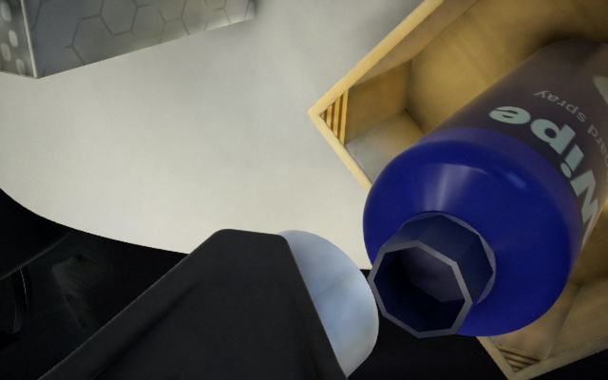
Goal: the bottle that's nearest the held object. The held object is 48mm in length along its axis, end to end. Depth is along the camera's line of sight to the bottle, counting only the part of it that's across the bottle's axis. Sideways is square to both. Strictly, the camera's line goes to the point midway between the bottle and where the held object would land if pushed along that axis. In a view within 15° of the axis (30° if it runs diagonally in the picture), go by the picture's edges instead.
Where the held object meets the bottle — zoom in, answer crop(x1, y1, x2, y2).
crop(130, 40, 470, 380)
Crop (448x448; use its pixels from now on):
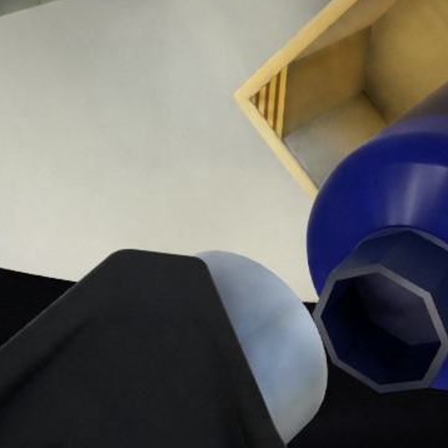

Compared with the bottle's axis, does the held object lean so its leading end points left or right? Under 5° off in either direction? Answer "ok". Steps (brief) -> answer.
Leading end at (239, 343)
10 mm back along its center line: (197, 376)
If it were straight, that would be at (200, 379)
The difference has a component of 4.5 px left
At about 7.51 px/mm, that's 4.5 / 7.51 = 0.6 mm
Its rear end leans asin(0.6 / 10) = 3° that way, so its leading end points right
Final answer: ok

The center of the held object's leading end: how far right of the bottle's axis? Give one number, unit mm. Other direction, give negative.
-13.6
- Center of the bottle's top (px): (378, 329)
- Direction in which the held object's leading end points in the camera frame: [0.57, -0.31, 0.76]
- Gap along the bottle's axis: 24.1 mm
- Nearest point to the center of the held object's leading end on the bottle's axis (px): (310, 410)
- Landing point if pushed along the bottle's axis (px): (315, 272)
